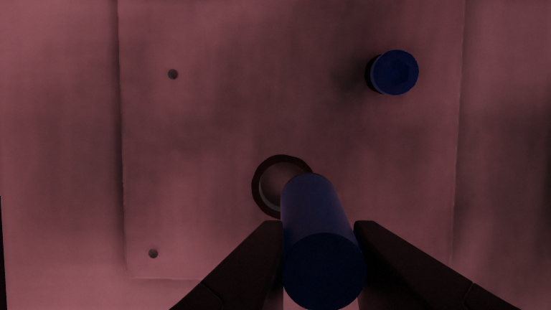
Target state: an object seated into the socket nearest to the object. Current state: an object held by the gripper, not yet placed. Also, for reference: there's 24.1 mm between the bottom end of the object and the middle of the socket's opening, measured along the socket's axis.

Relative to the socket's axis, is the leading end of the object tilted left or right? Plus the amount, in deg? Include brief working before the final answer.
Leading end at [308, 199]
30 mm back along its center line: [316, 236]
If it were straight, that would be at [310, 227]
The difference has a component of 5.7 px right
At about 4.47 px/mm, that's 5.7 / 4.47 = 1.3 mm
Its rear end leans asin(1.3 / 30) = 2° that way, so its leading end points left
Answer: left, 2 degrees
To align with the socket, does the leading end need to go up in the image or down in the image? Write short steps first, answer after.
Leading end at [308, 199], socket at [284, 187]
Gap along the axis ≈ 24.1 mm
Pushed straight in, it lands at [307, 184]
Its miss has a component of 3.6 px up in the image
Scale that way ≈ 2.96 px/mm
Offset = 3.6 / 2.96 = 1.2 mm
Answer: down
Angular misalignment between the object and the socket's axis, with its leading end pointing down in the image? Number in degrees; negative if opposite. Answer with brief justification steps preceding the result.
Leading end at [308, 199]
30 mm back along its center line: [316, 236]
If it were straight, that would be at [310, 227]
The difference has a component of 9.2 px down in the image
At about 4.35 px/mm, that's 9.2 / 4.35 = 2.1 mm
Its rear end leans asin(2.1 / 30) = 4° that way, so its leading end points up in the image
Answer: -4
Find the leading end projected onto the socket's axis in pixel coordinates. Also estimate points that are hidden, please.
[281, 203]
